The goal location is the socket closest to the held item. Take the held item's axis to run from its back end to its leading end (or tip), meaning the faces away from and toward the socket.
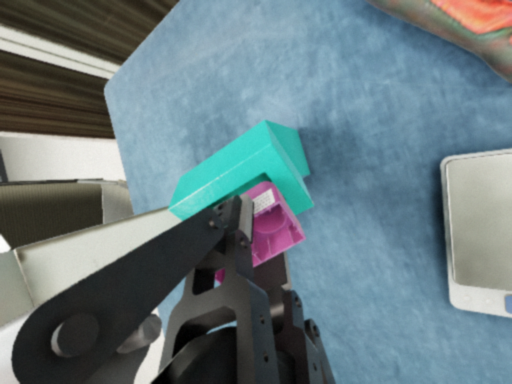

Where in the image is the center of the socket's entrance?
(241, 206)
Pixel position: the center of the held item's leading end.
(245, 212)
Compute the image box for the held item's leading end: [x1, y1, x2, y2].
[201, 176, 289, 243]
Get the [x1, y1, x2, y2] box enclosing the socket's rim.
[196, 171, 287, 235]
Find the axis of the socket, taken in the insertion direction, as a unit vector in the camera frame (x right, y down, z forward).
[-0.07, -0.60, 0.80]
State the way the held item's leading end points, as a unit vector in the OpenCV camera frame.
[-0.08, -0.45, 0.89]
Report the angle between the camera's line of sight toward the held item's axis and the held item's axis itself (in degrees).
32
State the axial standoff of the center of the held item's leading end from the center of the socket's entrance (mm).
10
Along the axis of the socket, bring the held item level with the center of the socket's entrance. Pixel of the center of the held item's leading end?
(244, 203)
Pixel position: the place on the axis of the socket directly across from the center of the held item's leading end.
(241, 215)
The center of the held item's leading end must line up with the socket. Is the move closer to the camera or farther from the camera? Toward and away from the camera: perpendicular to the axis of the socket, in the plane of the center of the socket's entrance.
farther
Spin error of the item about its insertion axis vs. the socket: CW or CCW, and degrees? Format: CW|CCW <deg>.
CW 2
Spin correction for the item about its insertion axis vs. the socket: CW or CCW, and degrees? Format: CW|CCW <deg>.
CCW 2
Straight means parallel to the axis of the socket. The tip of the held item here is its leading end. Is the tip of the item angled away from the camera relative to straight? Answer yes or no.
yes
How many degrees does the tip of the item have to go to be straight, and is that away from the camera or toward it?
10°, toward the camera
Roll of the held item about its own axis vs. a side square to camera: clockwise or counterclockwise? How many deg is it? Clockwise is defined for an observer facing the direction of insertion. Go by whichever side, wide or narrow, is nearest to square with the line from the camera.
31° counterclockwise
